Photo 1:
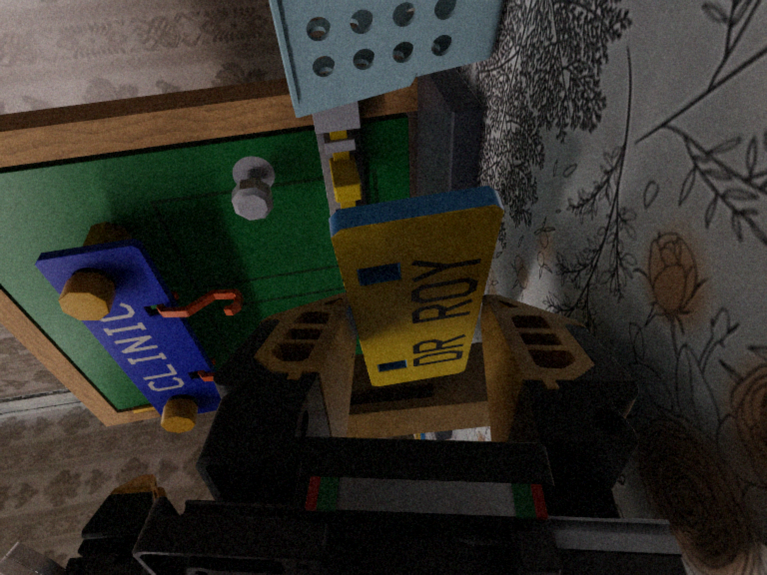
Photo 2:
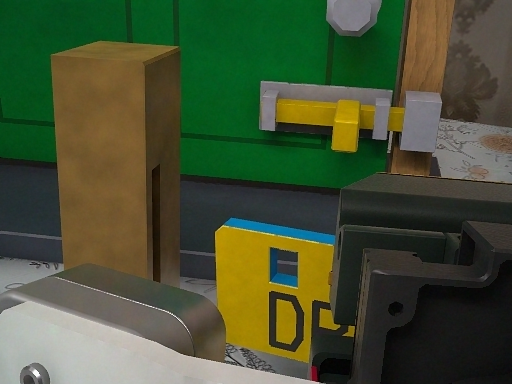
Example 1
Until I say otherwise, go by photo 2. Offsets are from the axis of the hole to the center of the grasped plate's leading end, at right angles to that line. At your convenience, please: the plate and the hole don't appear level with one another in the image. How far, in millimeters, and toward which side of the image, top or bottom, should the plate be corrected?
Toward the top, 14.0 mm
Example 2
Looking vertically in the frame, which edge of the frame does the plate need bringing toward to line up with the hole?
The top edge
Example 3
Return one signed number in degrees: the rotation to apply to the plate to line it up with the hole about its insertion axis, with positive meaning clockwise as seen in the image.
3
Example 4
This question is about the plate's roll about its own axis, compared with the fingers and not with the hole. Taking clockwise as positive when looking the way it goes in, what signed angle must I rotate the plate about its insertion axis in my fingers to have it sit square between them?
11°
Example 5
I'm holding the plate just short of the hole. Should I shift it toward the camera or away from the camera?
I should shift it toward the camera.
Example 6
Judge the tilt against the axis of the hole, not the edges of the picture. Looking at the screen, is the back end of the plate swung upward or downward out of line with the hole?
downward
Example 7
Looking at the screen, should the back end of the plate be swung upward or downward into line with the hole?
upward
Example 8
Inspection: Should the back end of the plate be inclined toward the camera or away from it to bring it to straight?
The back end should be inclined 11° away from the camera.
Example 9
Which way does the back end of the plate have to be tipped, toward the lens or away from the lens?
Away from the lens
